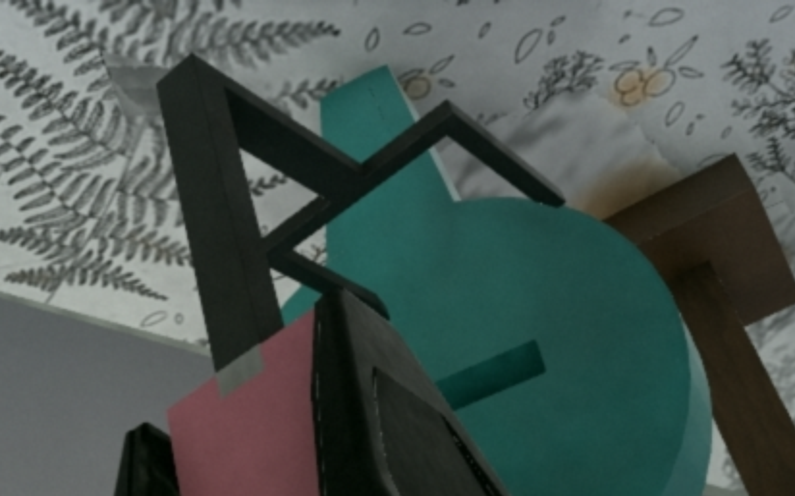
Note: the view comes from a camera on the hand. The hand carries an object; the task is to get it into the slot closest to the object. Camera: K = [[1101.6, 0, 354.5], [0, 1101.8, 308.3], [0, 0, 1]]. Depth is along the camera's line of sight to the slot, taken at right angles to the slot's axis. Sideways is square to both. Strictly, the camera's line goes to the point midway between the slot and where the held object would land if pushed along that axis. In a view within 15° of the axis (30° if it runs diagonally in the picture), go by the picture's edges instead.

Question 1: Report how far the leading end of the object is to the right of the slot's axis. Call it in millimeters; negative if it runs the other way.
24.1
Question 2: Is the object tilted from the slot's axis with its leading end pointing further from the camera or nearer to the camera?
Further
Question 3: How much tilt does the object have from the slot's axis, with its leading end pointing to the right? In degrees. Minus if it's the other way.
15
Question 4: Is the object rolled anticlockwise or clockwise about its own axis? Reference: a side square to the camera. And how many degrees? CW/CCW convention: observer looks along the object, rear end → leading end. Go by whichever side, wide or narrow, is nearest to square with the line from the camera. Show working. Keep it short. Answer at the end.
Across its leading end, its midline runs from (381, 317) to (562, 196)
Square to the camera, that would run from (407, 355) to (530, 162)
So it's rolled about 30° clockwise
Answer: 30 degrees clockwise
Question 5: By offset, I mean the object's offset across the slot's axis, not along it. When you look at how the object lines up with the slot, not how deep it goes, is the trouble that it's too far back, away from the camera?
Yes
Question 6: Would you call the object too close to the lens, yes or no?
No
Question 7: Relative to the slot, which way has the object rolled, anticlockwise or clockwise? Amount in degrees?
1 degree anticlockwise
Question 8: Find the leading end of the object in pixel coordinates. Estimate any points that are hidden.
(468, 260)
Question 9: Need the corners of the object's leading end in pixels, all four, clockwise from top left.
(379, 311), (559, 189), (566, 203), (384, 324)
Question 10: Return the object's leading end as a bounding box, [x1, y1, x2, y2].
[379, 189, 566, 324]
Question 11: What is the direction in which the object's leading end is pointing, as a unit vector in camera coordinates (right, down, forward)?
[0.62, 0.31, 0.73]
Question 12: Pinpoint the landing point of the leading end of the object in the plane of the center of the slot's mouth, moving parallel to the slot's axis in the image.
(508, 317)
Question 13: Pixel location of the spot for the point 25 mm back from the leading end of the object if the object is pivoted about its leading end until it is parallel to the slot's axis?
(415, 184)
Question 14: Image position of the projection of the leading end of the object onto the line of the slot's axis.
(383, 350)
